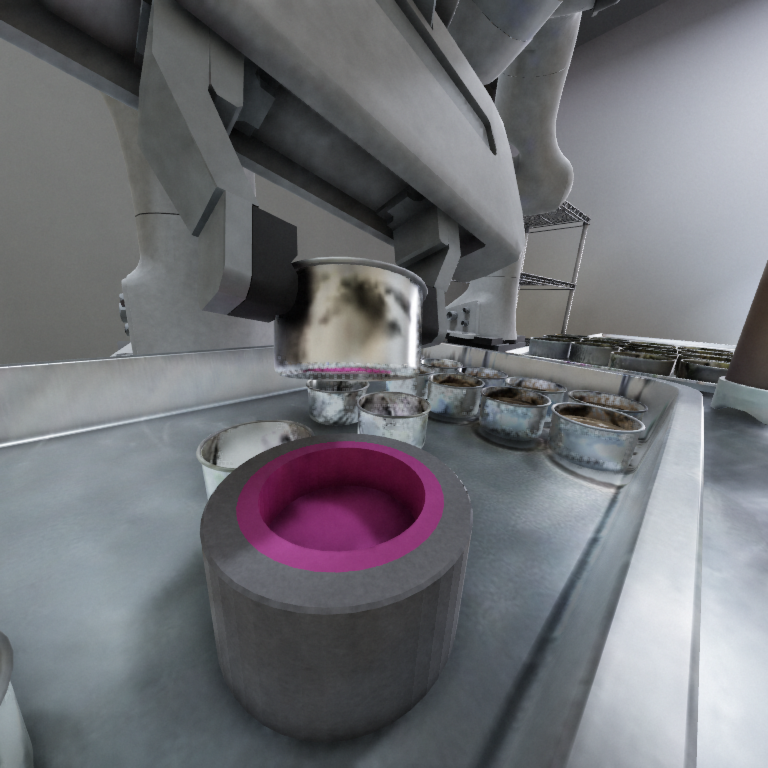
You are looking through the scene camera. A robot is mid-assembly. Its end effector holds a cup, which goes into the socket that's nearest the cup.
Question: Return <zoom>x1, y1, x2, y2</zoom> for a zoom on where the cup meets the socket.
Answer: <zoom>190, 160, 620, 590</zoom>
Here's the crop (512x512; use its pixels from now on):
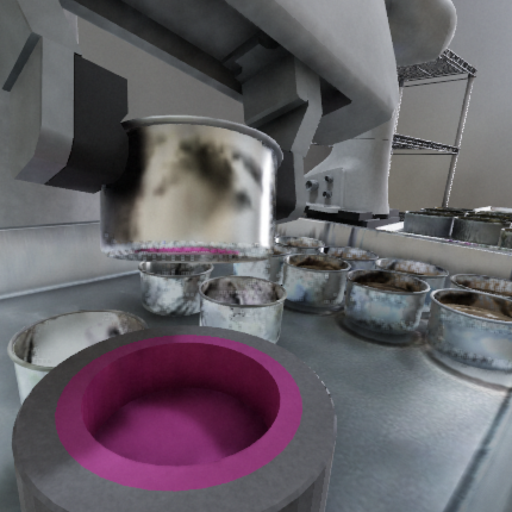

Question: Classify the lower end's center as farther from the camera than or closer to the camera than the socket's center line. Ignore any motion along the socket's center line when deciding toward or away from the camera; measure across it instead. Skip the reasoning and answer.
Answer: Farther

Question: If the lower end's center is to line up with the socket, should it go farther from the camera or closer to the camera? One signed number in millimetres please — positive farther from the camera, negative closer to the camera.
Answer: -11.7

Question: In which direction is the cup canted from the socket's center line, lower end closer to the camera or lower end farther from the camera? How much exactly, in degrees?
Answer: 19° closer
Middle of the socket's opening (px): (184, 388)
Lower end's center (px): (189, 259)
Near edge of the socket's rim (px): (182, 466)
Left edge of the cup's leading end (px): (102, 257)
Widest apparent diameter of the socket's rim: 200 px
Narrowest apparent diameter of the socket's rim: 123 px
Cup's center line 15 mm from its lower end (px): (190, 195)
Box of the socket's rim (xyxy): [81, 342, 280, 465]
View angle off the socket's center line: 55°
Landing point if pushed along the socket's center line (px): (187, 360)
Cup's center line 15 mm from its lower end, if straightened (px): (190, 193)
